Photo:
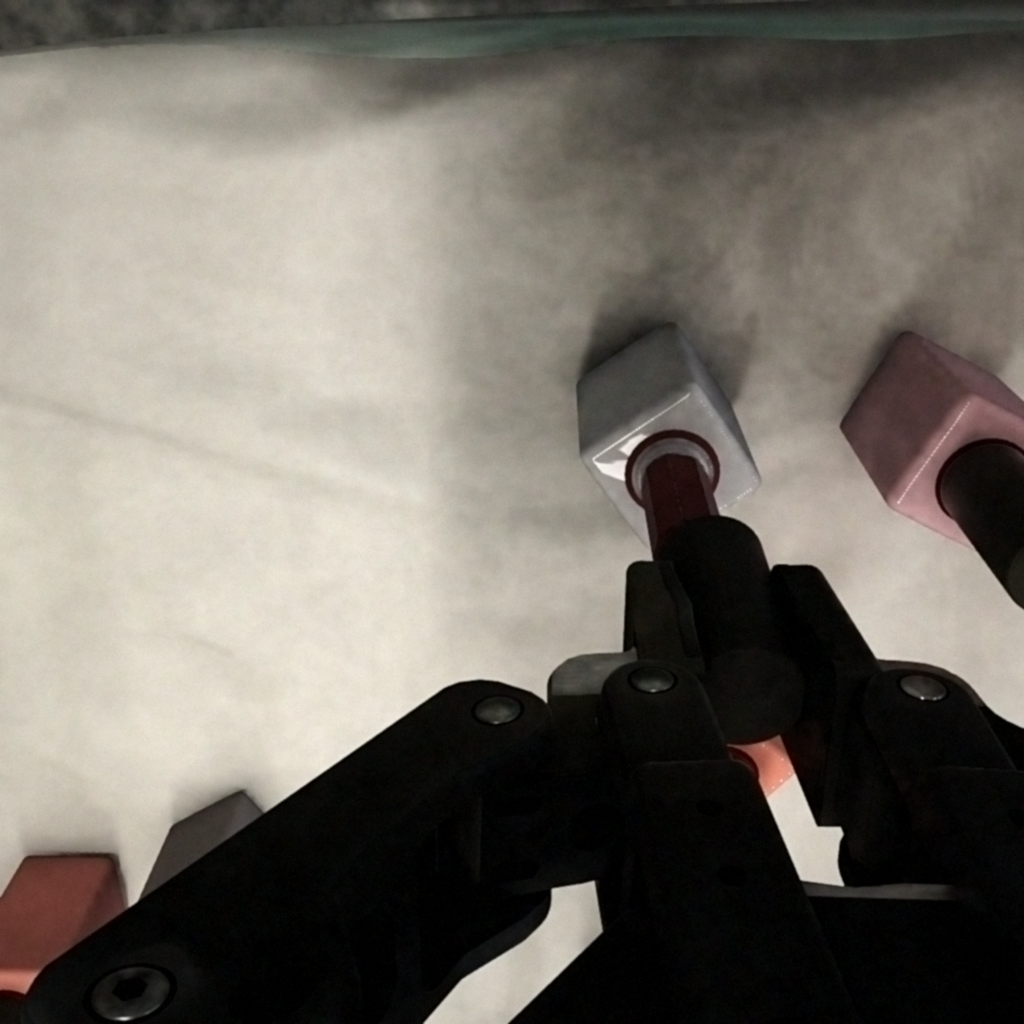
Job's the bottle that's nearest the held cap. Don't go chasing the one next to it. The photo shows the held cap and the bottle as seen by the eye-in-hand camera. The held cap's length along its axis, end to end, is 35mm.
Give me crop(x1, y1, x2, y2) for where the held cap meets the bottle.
crop(580, 410, 950, 780)
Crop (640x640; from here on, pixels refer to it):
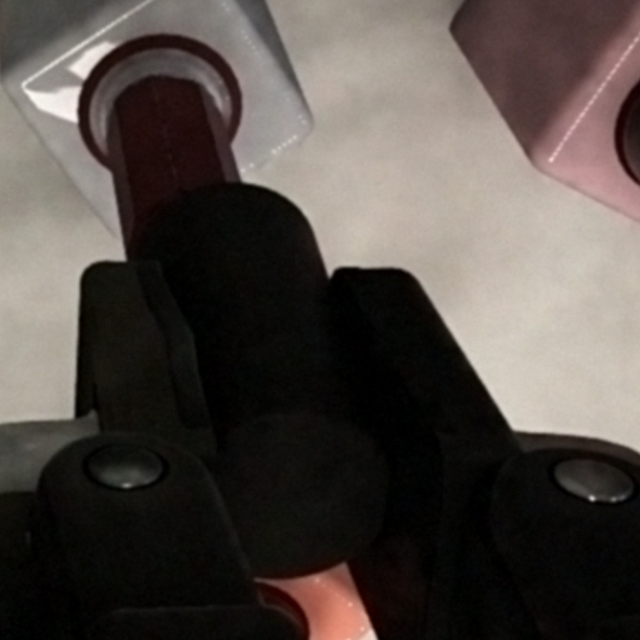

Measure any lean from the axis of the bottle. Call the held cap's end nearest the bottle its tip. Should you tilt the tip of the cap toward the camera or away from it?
away

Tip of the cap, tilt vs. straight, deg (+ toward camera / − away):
3.9°

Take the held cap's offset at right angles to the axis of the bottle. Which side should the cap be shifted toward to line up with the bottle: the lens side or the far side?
the far side

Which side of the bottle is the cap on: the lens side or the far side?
the lens side
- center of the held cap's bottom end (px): [224, 259]
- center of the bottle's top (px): [191, 246]
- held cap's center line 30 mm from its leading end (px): [276, 462]
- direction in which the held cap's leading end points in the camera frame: [0.02, -0.50, 0.87]
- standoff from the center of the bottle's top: 7 mm
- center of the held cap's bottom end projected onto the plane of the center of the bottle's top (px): [215, 223]
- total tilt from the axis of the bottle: 3.9°
